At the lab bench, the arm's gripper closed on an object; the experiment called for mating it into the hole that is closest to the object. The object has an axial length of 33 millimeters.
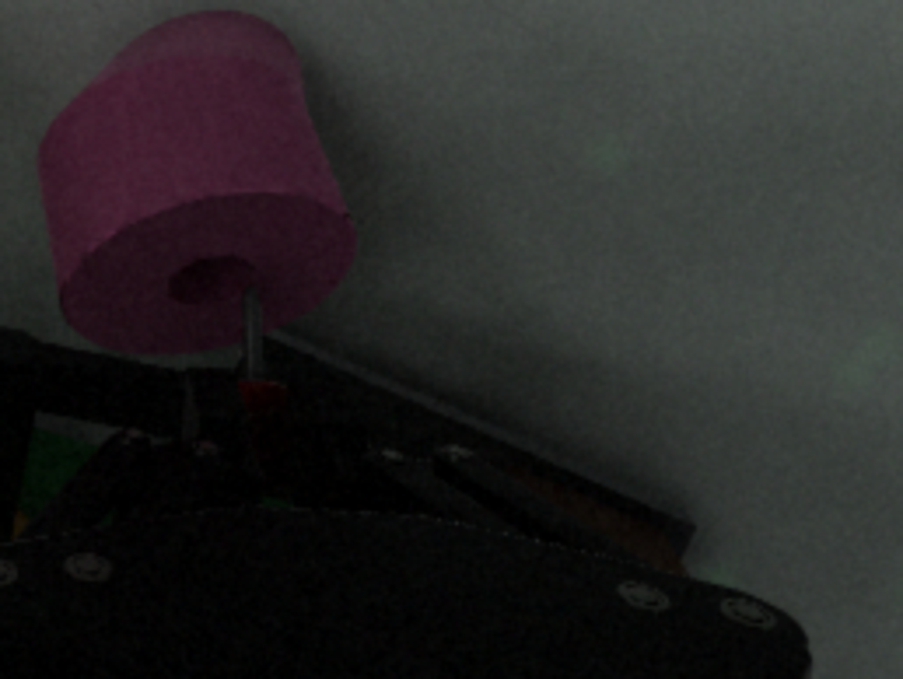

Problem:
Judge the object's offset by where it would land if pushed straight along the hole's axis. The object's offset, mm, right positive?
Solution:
7 mm
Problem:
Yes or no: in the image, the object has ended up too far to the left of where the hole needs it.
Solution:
No
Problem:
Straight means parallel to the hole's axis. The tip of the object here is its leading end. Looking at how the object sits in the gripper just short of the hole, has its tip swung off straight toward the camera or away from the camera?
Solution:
Its tip has swung 13° toward the camera.
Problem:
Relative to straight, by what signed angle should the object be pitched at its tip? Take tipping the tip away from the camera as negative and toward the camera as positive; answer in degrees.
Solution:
-13°
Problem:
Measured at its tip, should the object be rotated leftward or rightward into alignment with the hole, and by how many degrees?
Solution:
Leftward, 15°
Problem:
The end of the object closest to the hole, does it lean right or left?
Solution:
It leans right.
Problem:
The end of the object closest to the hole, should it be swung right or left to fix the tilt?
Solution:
It should be swung left.
